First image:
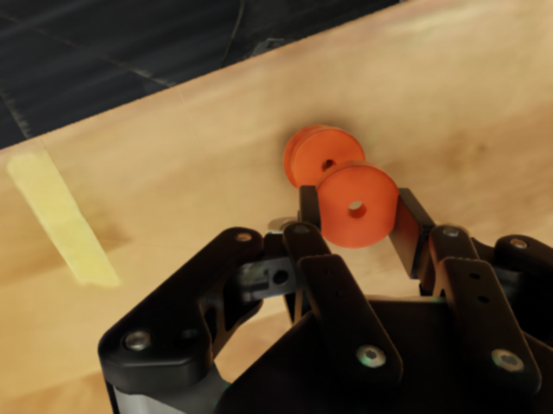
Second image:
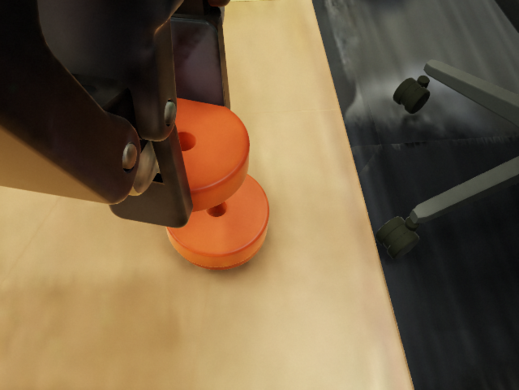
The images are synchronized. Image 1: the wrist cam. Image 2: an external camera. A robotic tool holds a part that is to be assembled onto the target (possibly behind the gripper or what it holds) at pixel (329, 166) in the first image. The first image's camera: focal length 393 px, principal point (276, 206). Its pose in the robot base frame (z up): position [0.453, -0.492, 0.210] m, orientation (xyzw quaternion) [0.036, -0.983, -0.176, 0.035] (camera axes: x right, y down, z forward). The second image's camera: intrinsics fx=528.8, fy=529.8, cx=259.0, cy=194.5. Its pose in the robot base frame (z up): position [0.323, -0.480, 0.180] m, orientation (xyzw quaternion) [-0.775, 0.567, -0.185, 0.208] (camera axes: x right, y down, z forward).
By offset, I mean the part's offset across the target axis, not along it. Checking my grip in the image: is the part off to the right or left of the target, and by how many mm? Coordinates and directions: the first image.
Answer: Right, 5 mm
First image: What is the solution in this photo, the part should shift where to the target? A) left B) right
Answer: A
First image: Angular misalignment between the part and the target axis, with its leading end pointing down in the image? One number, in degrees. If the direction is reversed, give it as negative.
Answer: -1
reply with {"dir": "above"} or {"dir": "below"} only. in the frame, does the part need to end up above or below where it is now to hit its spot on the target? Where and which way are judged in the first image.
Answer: {"dir": "above"}
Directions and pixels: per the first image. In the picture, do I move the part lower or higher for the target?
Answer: Move it higher in the picture.
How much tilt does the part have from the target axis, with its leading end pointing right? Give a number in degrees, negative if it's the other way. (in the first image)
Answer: 5
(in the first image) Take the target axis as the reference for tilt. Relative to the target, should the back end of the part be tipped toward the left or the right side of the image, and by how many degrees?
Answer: Toward the right side, 5 degrees
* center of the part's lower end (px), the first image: (352, 200)
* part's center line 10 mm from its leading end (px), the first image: (356, 209)
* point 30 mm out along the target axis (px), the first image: (342, 184)
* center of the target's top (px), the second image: (216, 207)
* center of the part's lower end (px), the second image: (186, 164)
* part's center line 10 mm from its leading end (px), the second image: (184, 140)
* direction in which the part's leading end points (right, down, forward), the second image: [-0.05, 0.61, 0.79]
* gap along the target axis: 30 mm
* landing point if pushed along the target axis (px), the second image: (192, 215)
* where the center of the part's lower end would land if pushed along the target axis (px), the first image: (338, 180)
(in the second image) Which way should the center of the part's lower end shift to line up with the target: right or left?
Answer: right
